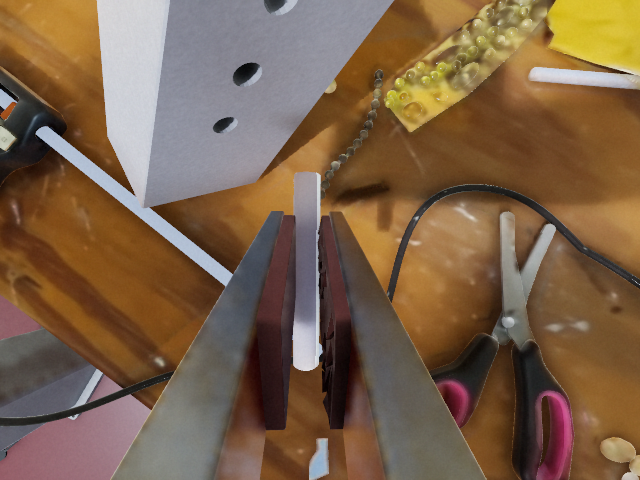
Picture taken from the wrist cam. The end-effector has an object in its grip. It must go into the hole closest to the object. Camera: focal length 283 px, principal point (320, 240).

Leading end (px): (307, 173)
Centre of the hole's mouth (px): (247, 75)
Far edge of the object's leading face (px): (308, 176)
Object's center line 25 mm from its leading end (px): (306, 265)
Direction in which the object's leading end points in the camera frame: [0.01, -1.00, -0.06]
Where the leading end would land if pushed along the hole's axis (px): (250, 62)

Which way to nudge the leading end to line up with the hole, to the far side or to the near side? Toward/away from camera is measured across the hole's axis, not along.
Far side

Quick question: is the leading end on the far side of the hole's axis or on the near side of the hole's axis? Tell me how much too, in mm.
4.0 mm to the near side

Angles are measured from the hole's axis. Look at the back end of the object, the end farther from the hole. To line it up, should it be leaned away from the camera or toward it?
Toward it

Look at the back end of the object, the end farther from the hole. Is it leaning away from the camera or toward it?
Away

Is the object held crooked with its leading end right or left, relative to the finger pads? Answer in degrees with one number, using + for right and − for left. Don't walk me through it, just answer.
0

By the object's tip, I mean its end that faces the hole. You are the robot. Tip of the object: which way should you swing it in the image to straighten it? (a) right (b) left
b

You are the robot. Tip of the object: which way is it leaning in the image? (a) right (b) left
a
